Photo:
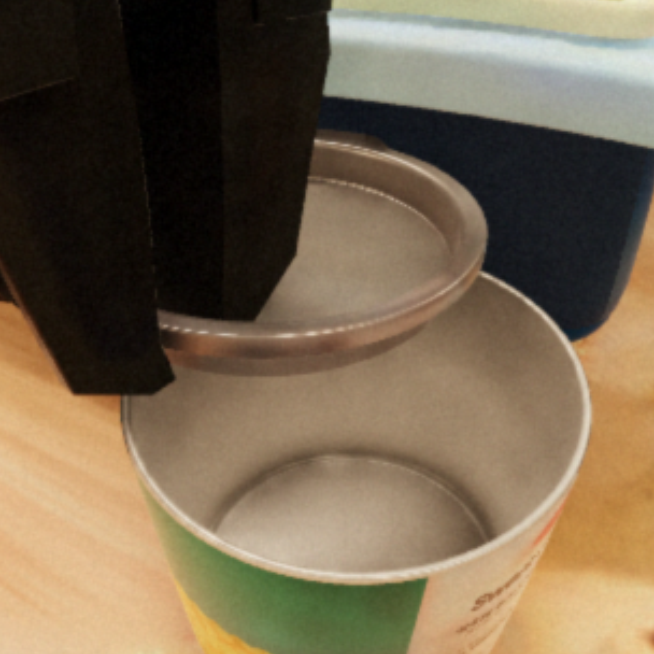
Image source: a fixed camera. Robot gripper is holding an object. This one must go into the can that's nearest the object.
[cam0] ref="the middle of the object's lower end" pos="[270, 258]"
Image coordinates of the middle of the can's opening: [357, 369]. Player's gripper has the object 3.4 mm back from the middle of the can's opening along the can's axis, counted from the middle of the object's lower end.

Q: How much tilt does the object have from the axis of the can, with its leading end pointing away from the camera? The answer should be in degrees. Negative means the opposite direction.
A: -2

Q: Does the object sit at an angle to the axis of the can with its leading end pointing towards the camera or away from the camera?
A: towards

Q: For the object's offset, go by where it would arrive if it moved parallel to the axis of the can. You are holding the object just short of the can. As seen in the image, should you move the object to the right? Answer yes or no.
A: Yes

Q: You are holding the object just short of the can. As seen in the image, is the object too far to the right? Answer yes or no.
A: No

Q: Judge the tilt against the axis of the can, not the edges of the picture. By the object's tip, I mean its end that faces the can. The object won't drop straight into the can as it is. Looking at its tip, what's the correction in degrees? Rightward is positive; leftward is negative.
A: +2°

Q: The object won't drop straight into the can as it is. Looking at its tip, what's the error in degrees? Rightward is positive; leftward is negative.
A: -2°

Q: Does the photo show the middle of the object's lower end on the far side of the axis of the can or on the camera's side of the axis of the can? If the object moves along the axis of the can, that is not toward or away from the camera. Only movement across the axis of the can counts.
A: far side

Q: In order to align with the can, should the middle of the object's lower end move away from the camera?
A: no
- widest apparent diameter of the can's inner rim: 455 px
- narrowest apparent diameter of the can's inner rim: 320 px
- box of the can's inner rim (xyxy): [130, 249, 583, 569]
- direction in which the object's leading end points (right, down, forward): [0.02, 0.85, 0.52]
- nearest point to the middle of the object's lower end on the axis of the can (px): [358, 348]
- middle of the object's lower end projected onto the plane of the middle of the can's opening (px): [272, 277]
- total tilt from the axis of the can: 3 degrees
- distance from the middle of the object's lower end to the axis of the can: 24.1 mm
